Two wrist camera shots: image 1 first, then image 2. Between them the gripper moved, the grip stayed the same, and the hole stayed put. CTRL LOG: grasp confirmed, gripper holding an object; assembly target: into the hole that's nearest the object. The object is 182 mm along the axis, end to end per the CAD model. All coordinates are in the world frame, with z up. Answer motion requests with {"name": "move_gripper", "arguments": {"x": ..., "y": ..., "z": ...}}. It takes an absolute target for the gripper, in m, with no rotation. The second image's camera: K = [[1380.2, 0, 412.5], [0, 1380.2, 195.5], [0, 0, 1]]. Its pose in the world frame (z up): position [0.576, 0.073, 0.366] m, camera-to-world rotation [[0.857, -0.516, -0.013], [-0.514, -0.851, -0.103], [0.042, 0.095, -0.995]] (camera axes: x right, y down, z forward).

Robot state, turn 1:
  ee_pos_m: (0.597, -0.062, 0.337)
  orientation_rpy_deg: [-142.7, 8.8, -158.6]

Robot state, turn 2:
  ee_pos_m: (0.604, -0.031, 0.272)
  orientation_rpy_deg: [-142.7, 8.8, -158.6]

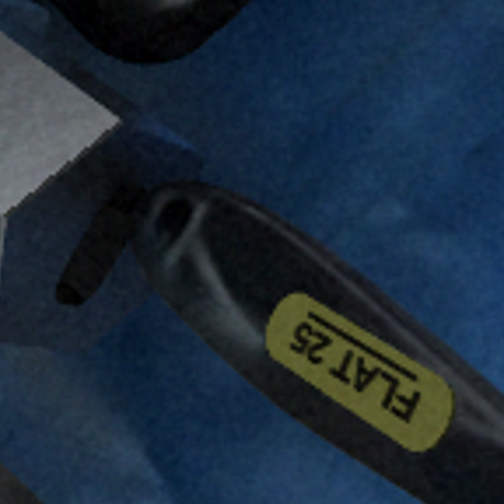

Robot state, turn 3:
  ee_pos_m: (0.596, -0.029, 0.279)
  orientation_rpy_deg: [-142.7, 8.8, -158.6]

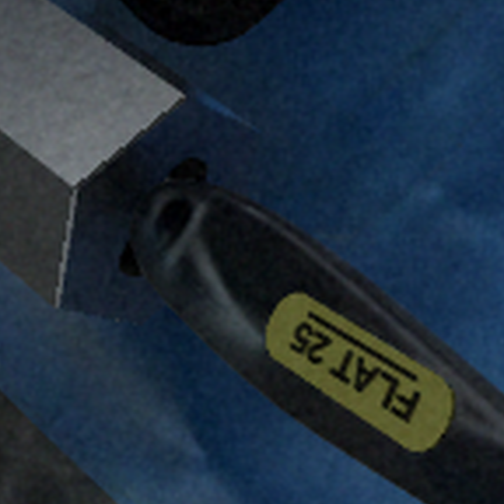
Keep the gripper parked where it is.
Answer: {"name": "move_gripper", "arguments": {"x": 0.596, "y": -0.029, "z": 0.279}}
